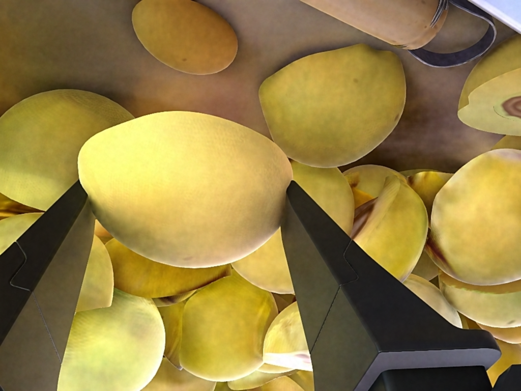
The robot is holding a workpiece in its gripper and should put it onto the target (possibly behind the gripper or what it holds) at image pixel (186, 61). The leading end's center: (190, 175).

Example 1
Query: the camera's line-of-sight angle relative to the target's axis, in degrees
49.7

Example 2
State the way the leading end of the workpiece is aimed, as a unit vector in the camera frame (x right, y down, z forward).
[-0.09, -0.86, 0.50]

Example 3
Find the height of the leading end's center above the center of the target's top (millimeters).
43.2

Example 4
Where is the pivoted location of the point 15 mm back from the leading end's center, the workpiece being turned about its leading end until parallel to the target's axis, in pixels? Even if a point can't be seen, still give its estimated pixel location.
(192, 218)

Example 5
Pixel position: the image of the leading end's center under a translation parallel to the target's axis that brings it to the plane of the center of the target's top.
(188, 69)

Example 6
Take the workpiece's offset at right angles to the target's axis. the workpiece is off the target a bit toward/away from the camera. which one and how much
away, 4.3 mm

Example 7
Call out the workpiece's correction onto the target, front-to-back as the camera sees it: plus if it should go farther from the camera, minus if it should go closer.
-4.3 mm

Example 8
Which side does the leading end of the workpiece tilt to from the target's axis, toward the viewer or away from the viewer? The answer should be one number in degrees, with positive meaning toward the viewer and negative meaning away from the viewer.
-4.5

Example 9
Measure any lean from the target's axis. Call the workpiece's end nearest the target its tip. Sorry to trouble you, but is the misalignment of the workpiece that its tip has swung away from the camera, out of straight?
Yes

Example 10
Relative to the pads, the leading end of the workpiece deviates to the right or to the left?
left
